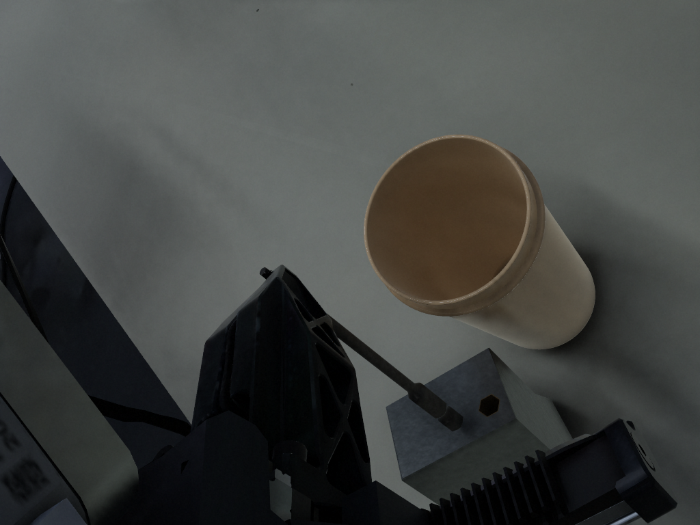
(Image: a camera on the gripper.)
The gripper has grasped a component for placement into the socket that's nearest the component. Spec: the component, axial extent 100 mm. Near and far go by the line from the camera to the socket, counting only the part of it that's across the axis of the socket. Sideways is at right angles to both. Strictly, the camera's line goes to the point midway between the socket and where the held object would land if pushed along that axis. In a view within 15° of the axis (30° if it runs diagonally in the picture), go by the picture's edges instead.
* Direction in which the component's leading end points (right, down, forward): [0.59, 0.53, 0.60]
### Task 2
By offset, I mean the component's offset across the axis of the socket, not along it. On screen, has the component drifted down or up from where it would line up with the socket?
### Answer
Down
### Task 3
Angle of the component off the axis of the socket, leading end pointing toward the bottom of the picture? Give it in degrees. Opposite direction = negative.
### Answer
-1
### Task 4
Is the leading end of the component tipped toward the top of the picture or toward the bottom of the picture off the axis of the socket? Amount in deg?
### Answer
Up, 1 degree
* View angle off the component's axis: 38 degrees
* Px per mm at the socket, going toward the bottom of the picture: 2.9
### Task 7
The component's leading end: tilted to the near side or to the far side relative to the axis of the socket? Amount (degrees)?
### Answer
Far side, 2 degrees
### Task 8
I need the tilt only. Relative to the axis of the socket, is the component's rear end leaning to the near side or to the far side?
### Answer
Near side
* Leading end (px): [455, 422]
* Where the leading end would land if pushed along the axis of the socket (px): [463, 429]
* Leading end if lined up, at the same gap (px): [481, 398]
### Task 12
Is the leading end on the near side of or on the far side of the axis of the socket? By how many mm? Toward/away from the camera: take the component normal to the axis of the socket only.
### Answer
Far side, 1.9 mm
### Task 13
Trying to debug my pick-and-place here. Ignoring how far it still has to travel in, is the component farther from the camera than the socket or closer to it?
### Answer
Farther
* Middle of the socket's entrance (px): [489, 405]
